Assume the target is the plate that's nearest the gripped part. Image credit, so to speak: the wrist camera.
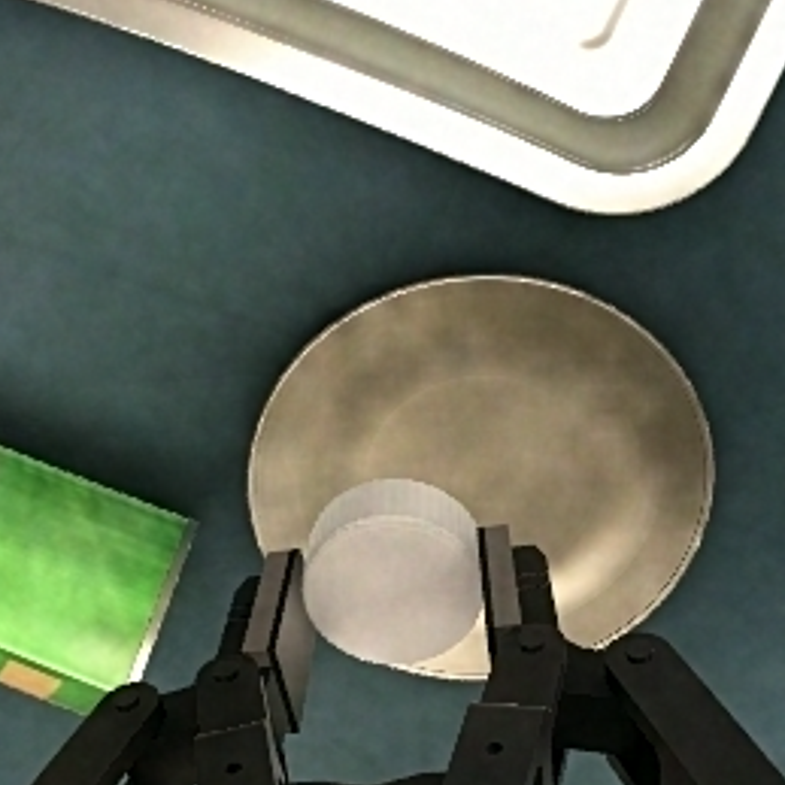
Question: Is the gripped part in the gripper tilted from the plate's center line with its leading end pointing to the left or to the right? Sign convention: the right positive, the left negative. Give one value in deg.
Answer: 1
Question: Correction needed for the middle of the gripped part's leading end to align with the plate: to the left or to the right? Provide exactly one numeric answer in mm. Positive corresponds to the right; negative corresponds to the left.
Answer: 22
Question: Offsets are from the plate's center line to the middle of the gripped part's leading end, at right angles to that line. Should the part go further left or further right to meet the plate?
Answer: right
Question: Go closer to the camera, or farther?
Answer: Farther.
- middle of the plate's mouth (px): [482, 503]
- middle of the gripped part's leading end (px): [396, 554]
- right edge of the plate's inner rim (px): [705, 498]
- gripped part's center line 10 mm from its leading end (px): [393, 579]
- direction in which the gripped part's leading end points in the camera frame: [0.11, -0.50, 0.86]
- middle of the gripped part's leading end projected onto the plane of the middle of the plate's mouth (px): [401, 447]
